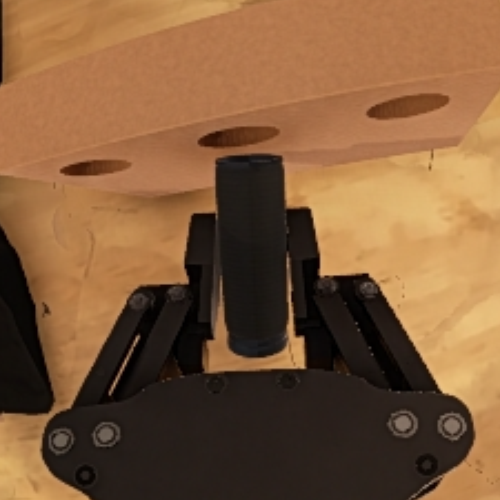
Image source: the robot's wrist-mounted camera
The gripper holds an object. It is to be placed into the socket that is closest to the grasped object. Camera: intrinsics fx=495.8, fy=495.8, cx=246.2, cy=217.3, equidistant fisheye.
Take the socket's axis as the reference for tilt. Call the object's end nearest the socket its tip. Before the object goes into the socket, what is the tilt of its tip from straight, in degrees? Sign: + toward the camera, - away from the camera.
+18.3°

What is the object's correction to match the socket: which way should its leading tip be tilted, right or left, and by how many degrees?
Left, 4.8 degrees

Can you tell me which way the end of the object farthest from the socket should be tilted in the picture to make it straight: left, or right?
Right

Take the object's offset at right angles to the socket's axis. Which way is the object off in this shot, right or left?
It's off to the right.
